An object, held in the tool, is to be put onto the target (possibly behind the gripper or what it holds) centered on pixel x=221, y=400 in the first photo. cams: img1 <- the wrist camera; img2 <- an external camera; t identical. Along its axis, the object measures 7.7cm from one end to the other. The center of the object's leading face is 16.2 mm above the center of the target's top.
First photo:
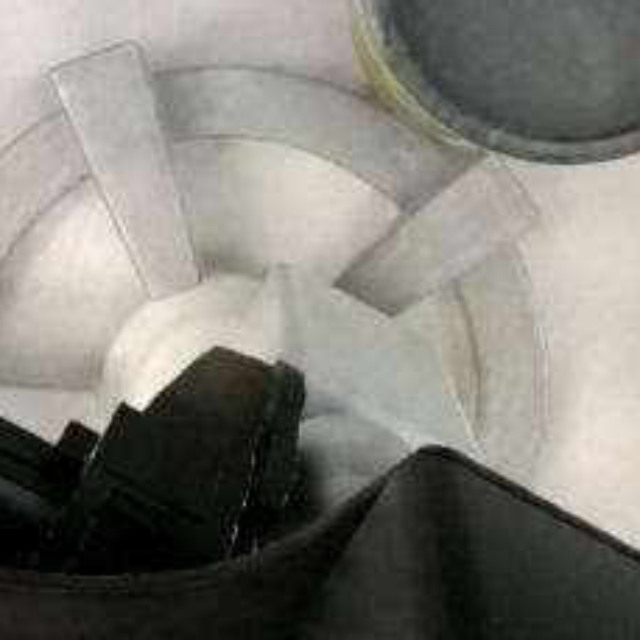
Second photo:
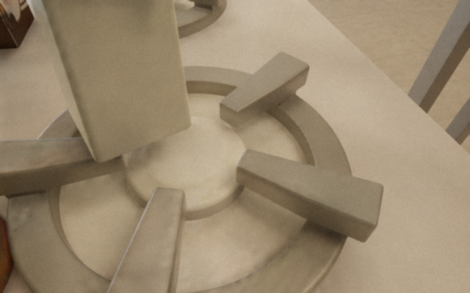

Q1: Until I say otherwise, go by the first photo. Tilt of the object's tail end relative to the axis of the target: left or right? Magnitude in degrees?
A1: Right, 2°

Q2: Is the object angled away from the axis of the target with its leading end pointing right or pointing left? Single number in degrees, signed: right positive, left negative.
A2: -2

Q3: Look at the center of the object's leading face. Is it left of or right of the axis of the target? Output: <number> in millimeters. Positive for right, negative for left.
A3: 18

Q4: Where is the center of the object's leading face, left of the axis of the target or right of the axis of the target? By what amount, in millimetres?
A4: Right, 18 mm

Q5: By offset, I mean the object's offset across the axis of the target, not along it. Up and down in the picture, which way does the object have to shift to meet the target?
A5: Down

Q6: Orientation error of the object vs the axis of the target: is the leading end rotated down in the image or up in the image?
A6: Up

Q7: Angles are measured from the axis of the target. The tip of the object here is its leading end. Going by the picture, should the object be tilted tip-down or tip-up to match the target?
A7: tip-down
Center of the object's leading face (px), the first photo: (314, 382)
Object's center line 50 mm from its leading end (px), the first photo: (334, 495)
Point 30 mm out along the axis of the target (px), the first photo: (209, 443)
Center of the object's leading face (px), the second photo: (129, 117)
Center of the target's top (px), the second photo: (186, 151)
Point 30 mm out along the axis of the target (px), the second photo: (179, 90)
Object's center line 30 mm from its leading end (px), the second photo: (109, 36)
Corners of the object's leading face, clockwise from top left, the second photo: (67, 108), (153, 82), (194, 126), (97, 165)
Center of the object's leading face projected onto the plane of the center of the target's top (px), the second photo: (138, 147)
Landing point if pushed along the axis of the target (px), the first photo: (312, 363)
